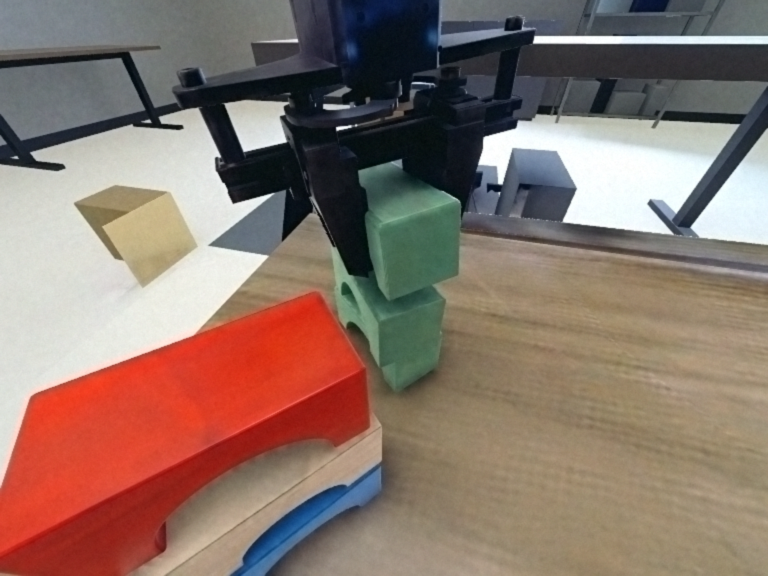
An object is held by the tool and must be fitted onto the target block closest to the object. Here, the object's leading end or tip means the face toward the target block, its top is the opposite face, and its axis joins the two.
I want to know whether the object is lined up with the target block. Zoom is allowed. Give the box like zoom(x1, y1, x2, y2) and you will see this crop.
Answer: zoom(280, 150, 530, 400)
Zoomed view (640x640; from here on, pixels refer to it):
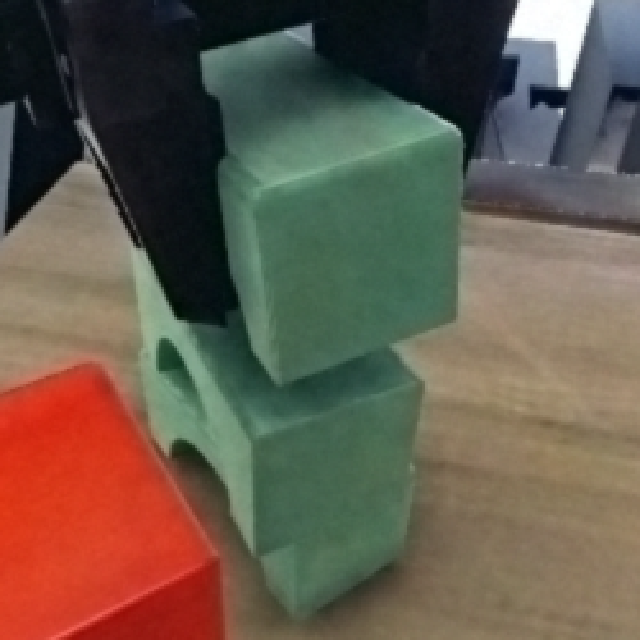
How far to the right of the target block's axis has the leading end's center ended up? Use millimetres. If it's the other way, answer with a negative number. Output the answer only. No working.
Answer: 4.2
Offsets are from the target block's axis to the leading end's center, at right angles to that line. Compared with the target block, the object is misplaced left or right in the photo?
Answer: Right
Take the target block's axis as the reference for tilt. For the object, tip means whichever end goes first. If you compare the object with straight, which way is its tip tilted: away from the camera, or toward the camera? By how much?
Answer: Toward the camera, 2 degrees
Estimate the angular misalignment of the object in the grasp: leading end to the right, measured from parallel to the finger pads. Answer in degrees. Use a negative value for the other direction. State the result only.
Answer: 1
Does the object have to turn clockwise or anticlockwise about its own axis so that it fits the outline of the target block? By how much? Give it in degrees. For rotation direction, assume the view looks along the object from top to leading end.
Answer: anticlockwise, 2°
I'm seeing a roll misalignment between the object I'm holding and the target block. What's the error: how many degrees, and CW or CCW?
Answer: 2° CW
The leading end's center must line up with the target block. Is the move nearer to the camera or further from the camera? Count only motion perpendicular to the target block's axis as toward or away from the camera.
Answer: nearer
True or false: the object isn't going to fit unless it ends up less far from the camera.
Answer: True
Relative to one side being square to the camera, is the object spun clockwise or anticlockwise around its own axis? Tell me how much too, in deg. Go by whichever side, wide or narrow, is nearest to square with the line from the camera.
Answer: anticlockwise, 19°
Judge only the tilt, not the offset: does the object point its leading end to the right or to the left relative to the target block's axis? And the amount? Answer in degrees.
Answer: right, 8°
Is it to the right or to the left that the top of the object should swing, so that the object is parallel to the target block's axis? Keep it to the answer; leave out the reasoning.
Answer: right
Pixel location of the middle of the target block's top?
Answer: (261, 296)
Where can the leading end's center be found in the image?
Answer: (285, 258)
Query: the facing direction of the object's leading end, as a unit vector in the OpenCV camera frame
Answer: [0.14, 0.76, 0.63]
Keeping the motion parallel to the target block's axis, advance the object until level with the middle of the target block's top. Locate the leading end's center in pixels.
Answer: (285, 290)
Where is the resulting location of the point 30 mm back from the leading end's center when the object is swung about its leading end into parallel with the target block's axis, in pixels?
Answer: (288, 87)
